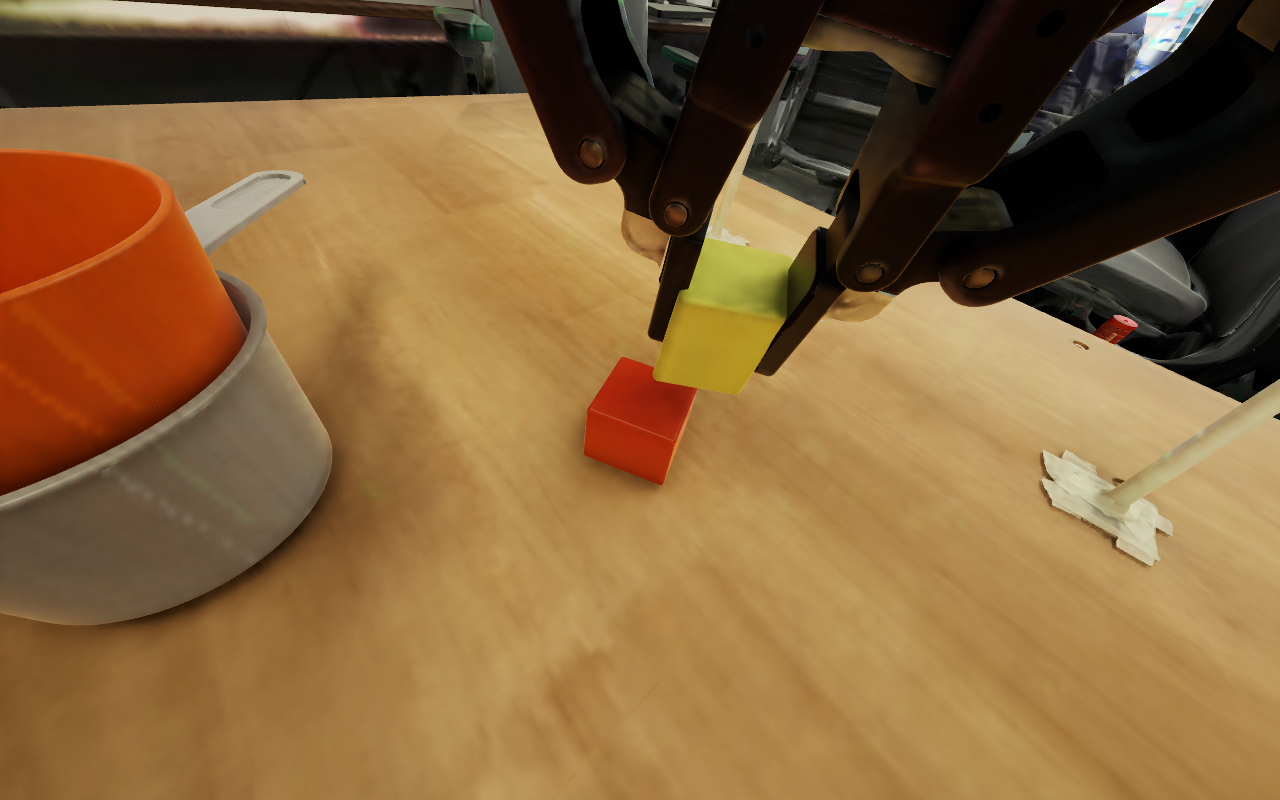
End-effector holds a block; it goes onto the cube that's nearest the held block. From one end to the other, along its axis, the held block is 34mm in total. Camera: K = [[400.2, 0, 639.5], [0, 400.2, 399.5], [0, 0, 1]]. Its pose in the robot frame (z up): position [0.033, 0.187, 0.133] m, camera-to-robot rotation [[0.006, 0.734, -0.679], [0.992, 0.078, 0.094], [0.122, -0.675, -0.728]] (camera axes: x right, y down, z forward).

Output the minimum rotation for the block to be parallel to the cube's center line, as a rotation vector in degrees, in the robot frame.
[3, -9, 0]
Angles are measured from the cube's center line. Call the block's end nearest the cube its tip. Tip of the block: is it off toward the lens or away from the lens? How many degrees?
Away from the lens, 8°
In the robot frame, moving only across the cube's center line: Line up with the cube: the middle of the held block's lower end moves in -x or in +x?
+x
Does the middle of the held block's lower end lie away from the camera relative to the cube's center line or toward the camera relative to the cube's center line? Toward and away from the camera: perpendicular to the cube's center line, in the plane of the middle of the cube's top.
away
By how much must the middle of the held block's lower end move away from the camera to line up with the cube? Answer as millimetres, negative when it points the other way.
-5.2
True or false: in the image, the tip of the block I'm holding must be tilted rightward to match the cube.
True
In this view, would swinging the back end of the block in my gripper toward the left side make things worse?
No
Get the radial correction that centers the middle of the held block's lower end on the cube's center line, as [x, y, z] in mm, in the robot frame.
[1.4, -16.4, 0.0]
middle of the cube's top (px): [646, 394]
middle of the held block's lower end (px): [702, 356]
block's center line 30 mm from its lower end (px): [735, 287]
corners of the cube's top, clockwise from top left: [621, 354], [700, 380], [676, 442], [585, 409]
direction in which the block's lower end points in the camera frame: [-0.17, 0.55, 0.82]
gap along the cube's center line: 18.8 mm
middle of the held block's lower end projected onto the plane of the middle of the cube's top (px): [690, 395]
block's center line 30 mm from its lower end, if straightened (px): [727, 276]
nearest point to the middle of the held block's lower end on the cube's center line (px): [654, 355]
